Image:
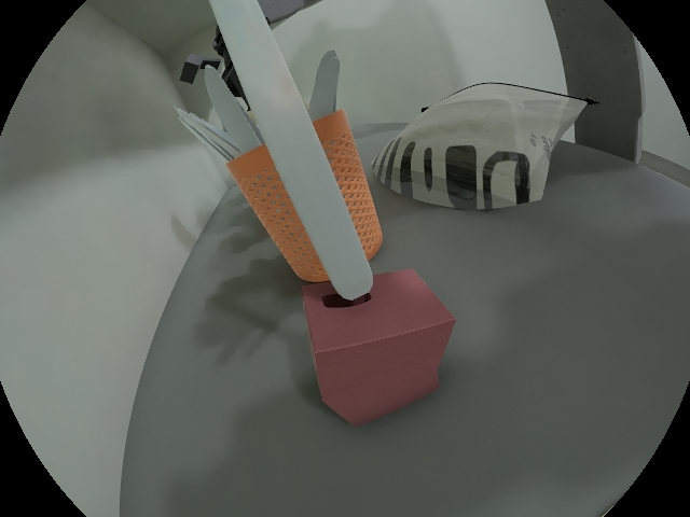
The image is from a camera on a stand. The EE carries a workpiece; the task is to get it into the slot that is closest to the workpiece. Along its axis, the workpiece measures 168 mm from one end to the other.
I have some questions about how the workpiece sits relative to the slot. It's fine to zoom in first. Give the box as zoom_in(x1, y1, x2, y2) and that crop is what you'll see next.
zoom_in(250, 210, 430, 390)
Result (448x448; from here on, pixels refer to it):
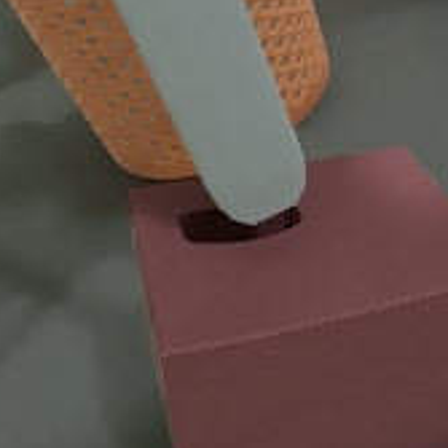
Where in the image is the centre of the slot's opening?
[242, 222]
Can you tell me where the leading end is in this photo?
[271, 209]
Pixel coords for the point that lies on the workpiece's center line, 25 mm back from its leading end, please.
[194, 32]
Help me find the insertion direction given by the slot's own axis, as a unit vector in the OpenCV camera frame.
[0.01, 0.87, 0.50]
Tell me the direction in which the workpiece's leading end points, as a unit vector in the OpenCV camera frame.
[0.33, 0.77, 0.55]
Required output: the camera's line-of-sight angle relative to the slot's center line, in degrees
51°
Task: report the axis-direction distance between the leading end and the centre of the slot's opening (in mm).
6 mm
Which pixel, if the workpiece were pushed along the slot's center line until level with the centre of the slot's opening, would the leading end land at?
[270, 247]
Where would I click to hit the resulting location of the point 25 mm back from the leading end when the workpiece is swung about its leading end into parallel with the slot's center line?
[276, 9]
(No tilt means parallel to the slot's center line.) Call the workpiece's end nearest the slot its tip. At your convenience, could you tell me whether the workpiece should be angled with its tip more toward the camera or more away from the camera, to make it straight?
Toward
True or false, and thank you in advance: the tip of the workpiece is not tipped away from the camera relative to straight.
False
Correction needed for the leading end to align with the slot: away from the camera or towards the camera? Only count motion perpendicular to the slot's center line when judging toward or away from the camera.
Away
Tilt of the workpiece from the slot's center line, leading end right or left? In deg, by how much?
Right, 19°
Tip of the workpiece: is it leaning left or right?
Right.
